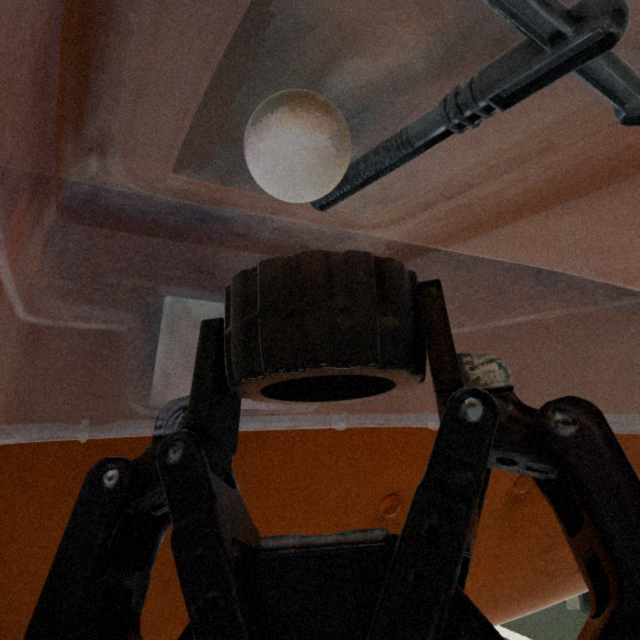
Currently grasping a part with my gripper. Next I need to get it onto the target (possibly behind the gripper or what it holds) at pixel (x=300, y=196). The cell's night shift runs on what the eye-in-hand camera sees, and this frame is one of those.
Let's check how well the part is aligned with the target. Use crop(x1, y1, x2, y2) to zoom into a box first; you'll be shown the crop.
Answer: crop(170, 170, 520, 520)
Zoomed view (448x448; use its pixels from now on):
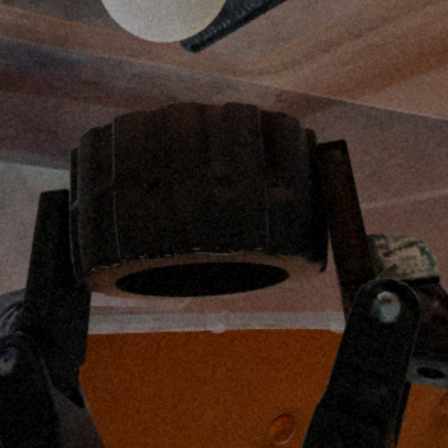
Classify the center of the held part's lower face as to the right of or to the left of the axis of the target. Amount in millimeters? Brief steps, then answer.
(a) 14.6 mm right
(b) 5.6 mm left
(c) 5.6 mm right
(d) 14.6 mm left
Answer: Leading end at (194, 156), target at (166, 33)
Gap along the axis ≈ 33.7 mm
Pushed straight on, it lands at (188, 32)
Its miss has a component of 21.4 px right
Scale that way ≈ 3.82 px/mm
Offset = 21.4 / 3.82 = 5.6 mm
=> c
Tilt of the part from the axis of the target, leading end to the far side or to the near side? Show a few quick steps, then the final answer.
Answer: If it were straight, the part would be seen about 74° from end-on
It's seen about 67° from end-on
Its rear end leans 74 - 67 = 7° to the near side, so its leading end points to the far side
=> Far side
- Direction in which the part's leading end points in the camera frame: [-0.05, -0.94, 0.33]
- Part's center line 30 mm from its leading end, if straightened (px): (201, 276)
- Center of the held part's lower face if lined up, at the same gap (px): (172, 157)
